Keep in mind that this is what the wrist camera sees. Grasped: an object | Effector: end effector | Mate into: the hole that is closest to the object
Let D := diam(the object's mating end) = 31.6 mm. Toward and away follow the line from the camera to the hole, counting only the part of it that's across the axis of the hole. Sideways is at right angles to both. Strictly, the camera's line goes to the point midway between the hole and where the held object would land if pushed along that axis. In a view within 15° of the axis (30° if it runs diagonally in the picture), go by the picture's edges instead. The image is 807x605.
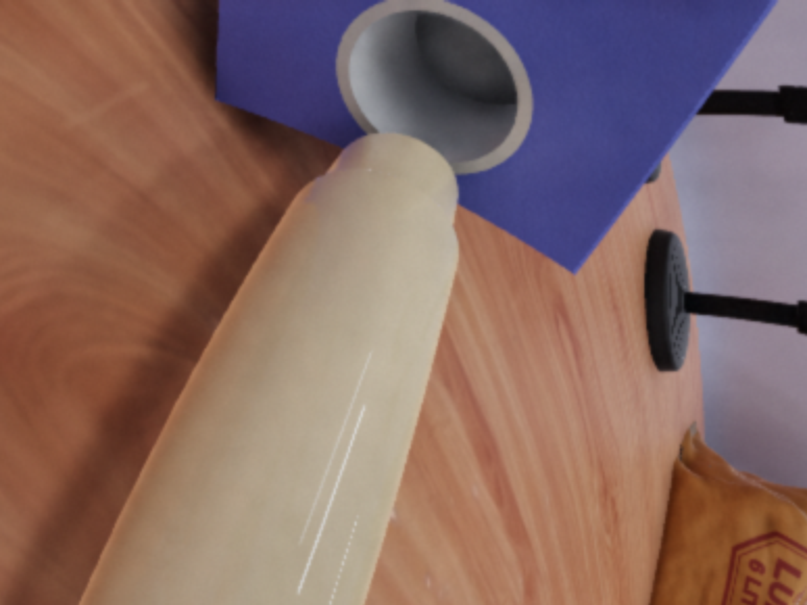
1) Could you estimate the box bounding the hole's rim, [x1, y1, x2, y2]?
[349, 11, 517, 162]

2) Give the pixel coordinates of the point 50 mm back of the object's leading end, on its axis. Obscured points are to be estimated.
(325, 352)

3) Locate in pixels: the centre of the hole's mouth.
(430, 89)

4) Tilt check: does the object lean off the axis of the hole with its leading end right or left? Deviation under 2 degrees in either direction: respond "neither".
Left

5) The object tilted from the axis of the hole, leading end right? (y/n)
No

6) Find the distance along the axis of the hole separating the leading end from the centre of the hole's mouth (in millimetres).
3.5 mm

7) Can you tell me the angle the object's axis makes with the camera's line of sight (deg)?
34.4 degrees

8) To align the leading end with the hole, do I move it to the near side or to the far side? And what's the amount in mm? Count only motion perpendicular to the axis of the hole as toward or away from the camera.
Near side, 20.8 mm

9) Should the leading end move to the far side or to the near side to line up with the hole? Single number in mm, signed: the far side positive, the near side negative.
-20.8

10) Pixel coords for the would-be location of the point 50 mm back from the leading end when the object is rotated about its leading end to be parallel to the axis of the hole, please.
(265, 337)

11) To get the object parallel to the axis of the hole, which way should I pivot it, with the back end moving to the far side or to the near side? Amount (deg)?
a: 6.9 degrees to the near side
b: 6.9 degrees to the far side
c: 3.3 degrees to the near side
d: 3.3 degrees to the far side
b

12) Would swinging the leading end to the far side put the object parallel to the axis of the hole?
No

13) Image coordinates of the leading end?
(396, 182)

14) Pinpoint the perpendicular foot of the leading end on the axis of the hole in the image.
(423, 95)

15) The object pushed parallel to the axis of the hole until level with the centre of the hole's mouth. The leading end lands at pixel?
(403, 175)
